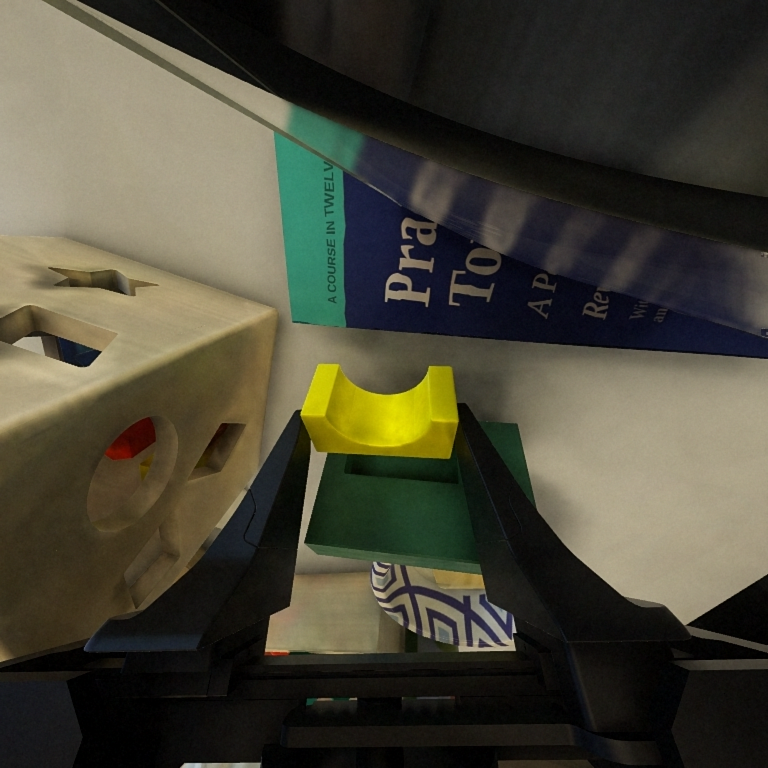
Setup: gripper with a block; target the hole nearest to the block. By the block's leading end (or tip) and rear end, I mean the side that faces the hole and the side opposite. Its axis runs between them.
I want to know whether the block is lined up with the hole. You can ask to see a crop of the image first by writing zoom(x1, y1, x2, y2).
zoom(260, 340, 510, 590)
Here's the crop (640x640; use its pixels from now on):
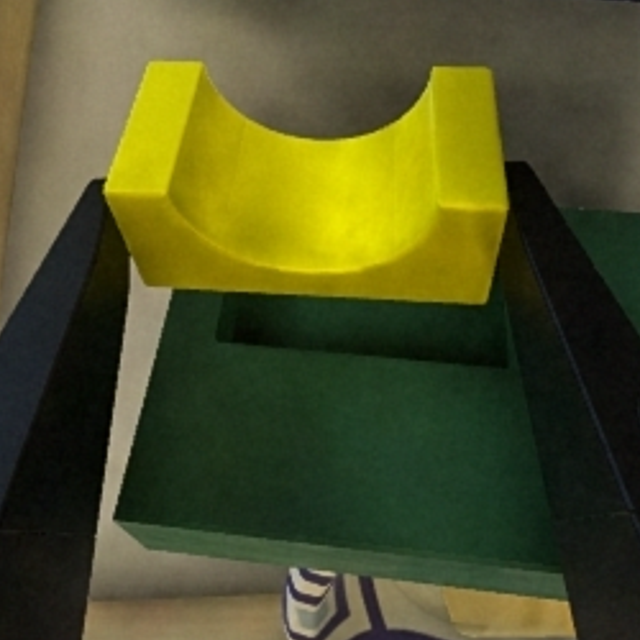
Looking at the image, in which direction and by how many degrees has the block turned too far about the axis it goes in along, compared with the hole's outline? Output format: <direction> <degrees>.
counterclockwise 2
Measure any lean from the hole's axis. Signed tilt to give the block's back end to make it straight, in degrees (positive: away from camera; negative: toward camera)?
-3°
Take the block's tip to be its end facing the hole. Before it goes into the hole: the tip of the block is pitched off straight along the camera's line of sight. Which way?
Toward the lens
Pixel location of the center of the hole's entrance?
(370, 283)
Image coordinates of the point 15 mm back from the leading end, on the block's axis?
(313, 176)
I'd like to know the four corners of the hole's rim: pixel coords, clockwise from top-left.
(241, 210), (513, 229), (523, 370), (213, 342)
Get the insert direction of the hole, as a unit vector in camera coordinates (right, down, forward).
[0.05, 0.65, 0.76]
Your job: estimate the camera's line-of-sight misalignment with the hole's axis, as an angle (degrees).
27 degrees
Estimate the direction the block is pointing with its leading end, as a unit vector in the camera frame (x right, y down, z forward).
[0.05, 0.69, 0.72]
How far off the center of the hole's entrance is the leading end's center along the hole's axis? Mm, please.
24.7 mm
